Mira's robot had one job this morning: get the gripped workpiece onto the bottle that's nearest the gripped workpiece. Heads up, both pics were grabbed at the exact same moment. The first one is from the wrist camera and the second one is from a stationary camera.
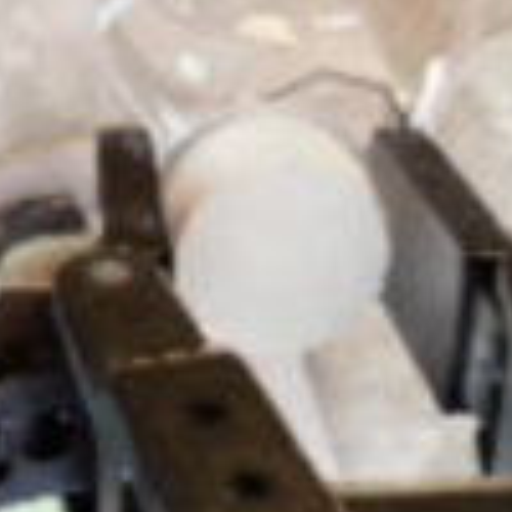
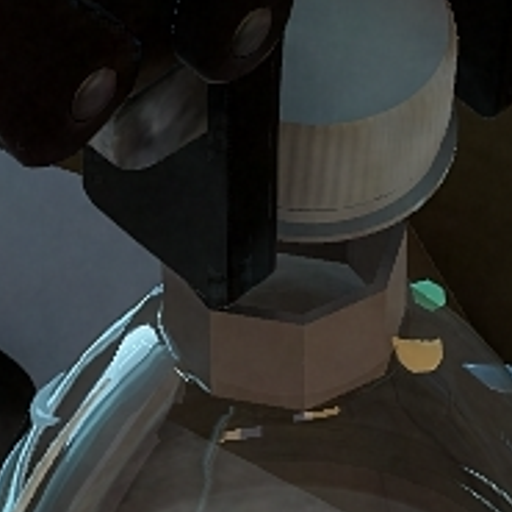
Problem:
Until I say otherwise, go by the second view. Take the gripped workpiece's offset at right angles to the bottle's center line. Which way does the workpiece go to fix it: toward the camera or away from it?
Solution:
Toward the camera, 11.1 mm.
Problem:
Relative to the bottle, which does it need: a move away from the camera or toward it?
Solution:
toward
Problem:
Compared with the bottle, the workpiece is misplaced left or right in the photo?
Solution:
Right
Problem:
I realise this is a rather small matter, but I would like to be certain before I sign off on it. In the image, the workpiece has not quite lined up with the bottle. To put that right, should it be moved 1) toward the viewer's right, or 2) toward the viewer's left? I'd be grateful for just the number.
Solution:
2
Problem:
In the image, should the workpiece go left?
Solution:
Yes
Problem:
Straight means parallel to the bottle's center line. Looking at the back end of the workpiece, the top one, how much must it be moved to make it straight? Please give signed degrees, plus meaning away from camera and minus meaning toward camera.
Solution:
+8°
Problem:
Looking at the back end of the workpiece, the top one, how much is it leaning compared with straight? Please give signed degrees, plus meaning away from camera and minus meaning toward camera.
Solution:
-8°
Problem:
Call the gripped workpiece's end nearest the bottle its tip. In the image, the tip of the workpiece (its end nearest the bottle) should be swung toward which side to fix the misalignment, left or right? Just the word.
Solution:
right
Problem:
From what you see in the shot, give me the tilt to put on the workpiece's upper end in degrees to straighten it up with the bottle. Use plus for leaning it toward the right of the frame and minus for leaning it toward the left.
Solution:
-3°
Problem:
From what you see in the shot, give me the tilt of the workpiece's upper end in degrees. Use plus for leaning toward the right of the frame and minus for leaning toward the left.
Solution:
3°
